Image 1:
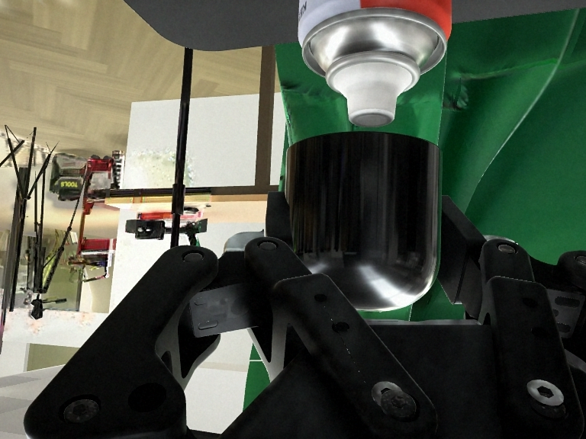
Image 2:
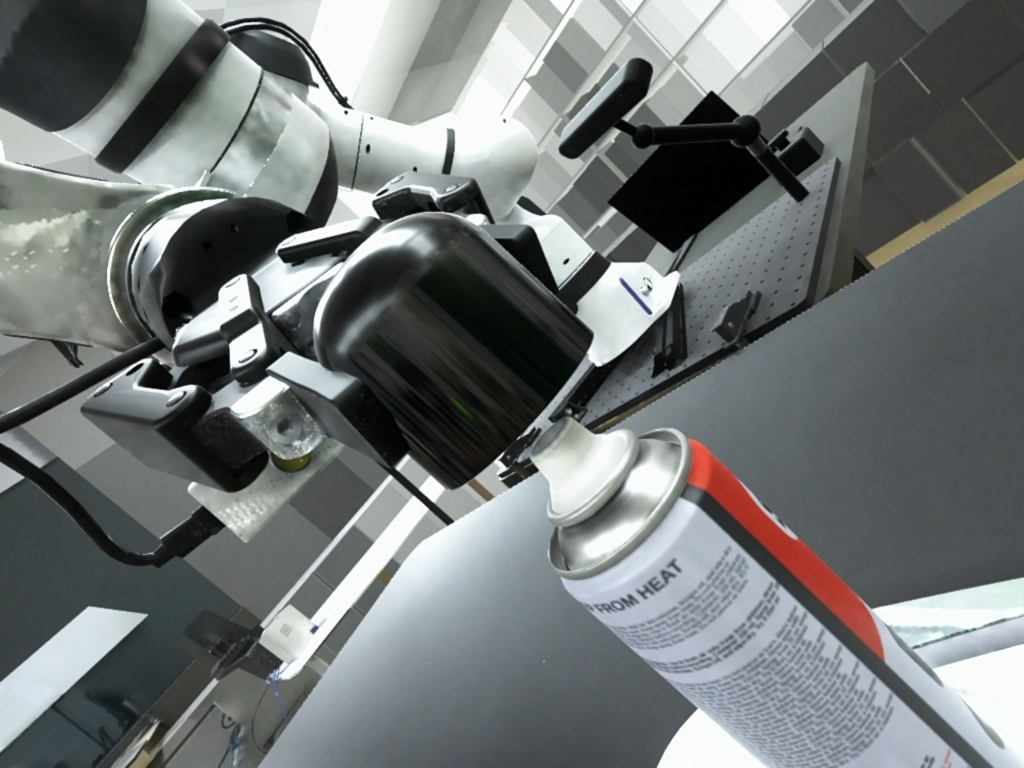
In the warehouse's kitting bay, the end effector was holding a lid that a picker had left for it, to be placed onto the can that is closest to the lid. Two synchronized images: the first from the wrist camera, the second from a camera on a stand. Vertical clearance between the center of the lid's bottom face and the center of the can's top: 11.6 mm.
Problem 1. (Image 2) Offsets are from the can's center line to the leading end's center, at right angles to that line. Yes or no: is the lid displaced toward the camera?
Yes

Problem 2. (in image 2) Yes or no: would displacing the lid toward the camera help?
No

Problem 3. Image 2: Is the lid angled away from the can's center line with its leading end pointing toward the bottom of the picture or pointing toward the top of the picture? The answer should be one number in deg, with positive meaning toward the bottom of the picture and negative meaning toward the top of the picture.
0

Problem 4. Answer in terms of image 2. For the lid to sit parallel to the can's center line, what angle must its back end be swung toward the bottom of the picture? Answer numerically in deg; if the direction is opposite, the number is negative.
0
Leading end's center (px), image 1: (362, 156)
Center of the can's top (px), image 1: (371, 120)
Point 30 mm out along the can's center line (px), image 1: (370, 206)
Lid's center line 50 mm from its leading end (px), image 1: (358, 301)
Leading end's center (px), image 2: (518, 408)
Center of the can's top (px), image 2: (548, 436)
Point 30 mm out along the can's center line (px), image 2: (465, 358)
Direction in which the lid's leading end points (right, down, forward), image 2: [0.73, 0.68, 0.11]
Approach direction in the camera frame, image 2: [0.72, 0.68, 0.11]
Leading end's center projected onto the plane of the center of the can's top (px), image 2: (551, 439)
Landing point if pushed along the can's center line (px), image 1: (363, 124)

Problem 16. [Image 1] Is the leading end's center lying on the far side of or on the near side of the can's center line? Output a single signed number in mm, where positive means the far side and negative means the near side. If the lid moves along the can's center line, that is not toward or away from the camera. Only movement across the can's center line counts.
+3.8

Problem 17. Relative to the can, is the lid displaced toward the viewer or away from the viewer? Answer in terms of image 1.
Away from the viewer
